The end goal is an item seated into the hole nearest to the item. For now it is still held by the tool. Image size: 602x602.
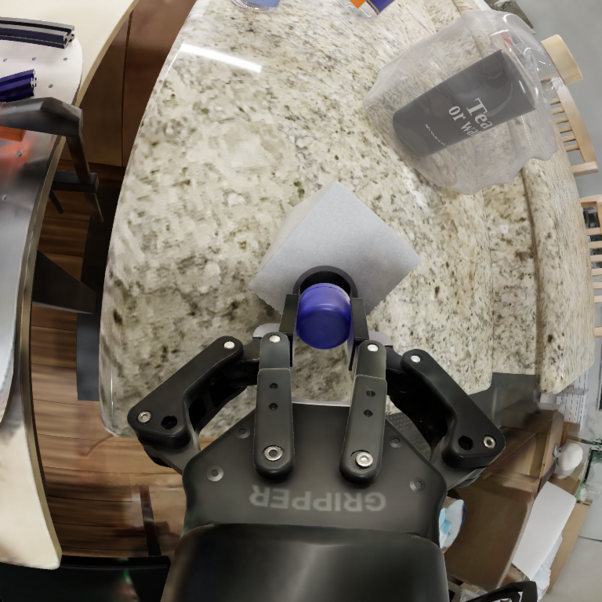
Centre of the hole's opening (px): [325, 297]
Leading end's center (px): [324, 306]
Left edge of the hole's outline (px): [298, 296]
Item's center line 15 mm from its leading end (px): [324, 321]
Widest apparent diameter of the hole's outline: 54 px
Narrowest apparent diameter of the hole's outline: 50 px
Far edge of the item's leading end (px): [323, 327]
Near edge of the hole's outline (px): [325, 271]
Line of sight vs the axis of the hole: 21 degrees
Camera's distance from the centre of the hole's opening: 18.2 cm
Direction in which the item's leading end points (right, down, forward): [0.08, -0.52, 0.85]
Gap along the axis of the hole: 5.9 mm
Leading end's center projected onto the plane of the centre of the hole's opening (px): [324, 302]

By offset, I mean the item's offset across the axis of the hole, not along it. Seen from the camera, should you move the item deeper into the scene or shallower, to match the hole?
Shallower

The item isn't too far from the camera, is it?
Yes, it is.

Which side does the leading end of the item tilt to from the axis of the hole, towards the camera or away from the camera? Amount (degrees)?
10 degrees towards

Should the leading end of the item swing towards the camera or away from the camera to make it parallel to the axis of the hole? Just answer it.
Away
